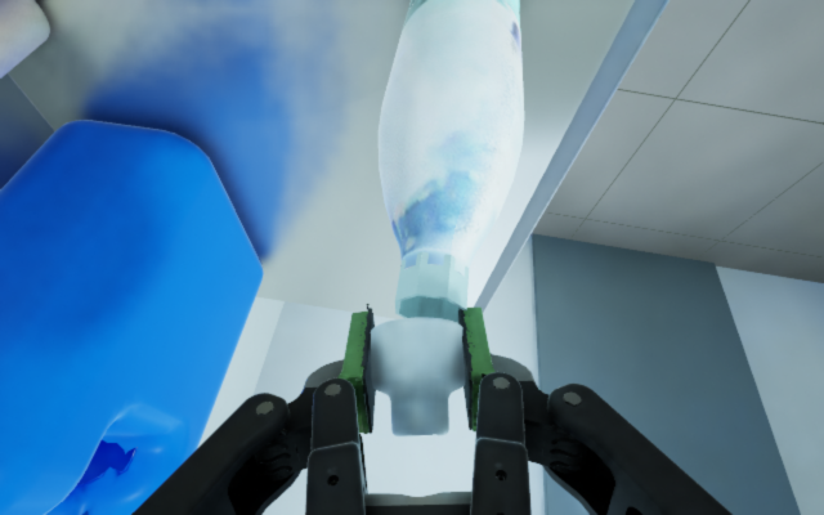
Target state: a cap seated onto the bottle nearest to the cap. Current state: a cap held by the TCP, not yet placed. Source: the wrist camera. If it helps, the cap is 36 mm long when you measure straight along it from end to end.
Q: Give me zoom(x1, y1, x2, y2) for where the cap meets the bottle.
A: zoom(280, 230, 550, 500)
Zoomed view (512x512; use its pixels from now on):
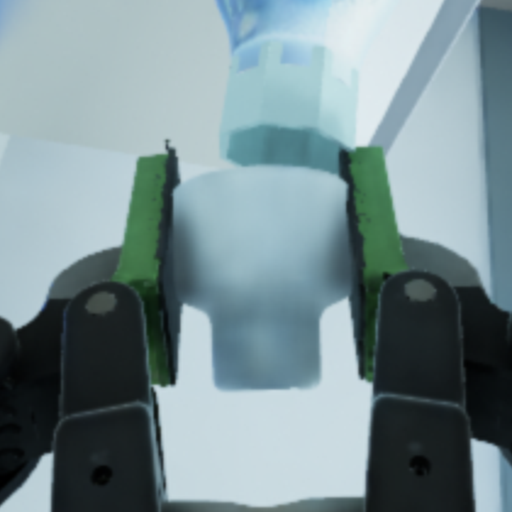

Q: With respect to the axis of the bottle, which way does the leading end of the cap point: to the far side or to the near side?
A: Near side

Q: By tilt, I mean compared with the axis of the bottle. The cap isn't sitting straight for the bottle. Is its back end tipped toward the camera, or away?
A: Away

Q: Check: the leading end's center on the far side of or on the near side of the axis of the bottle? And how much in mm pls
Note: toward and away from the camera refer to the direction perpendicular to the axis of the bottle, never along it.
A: 3.1 mm to the near side

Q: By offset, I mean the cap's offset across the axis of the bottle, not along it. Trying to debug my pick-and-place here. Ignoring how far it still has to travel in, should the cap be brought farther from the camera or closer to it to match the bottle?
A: Farther

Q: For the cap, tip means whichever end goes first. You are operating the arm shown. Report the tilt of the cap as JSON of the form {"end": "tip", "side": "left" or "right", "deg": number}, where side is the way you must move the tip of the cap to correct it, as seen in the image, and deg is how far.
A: {"end": "tip", "side": "right", "deg": 9}

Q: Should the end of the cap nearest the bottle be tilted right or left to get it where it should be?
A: right

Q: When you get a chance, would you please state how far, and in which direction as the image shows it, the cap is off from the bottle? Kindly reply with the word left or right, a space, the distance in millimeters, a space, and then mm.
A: left 4.0 mm

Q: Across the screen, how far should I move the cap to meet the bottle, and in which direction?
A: 4.0 mm to the right

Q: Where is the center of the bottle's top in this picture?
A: [284, 154]

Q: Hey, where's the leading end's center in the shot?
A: [260, 188]

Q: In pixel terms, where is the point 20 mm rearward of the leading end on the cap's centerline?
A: [264, 295]

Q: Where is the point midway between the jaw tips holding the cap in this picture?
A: [261, 185]

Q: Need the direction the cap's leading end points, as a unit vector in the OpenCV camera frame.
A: [-0.03, -0.91, 0.42]

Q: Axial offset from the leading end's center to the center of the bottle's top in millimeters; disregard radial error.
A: 9.3 mm

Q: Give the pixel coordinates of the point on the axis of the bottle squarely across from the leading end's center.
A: [280, 197]

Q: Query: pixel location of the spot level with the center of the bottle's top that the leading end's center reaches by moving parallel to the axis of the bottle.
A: [266, 145]
